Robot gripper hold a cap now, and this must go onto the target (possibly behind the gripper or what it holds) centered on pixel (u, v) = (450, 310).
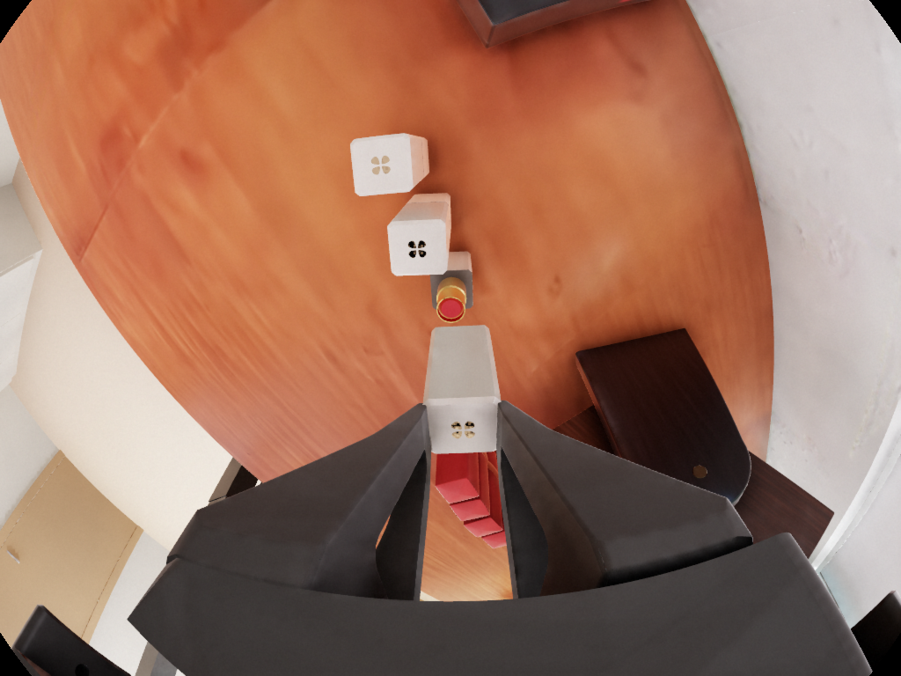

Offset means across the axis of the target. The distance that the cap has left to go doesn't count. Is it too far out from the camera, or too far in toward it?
Too far out from the camera, 1.9 mm.

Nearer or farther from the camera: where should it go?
nearer

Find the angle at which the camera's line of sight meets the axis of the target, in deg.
25

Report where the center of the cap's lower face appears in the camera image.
(461, 351)

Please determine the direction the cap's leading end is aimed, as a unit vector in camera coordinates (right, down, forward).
[0.01, -0.48, 0.88]

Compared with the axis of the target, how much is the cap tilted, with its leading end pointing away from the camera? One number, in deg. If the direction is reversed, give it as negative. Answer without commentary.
+1

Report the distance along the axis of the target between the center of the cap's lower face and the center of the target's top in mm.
32.3 mm

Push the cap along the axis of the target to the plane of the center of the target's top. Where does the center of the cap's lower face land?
(461, 314)

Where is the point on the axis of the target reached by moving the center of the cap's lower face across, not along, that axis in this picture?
(449, 346)

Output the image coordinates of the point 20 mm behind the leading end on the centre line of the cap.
(462, 381)

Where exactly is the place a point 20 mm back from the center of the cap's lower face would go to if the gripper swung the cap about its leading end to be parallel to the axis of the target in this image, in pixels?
(461, 382)
